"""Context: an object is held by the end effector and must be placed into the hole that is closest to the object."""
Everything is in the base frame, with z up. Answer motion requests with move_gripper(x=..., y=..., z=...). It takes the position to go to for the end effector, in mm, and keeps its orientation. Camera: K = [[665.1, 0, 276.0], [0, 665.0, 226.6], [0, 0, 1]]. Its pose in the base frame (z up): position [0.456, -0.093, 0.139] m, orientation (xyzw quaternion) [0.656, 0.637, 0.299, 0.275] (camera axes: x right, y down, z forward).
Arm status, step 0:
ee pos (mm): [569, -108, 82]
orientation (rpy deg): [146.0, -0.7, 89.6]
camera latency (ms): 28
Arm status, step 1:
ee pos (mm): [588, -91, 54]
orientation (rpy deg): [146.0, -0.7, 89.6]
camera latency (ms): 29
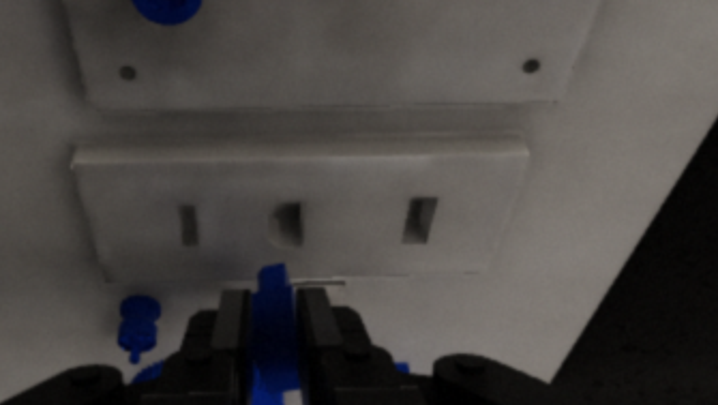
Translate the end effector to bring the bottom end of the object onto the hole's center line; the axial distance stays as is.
move_gripper(x=581, y=-88, z=54)

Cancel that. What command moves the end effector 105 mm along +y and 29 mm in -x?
move_gripper(x=559, y=14, z=54)
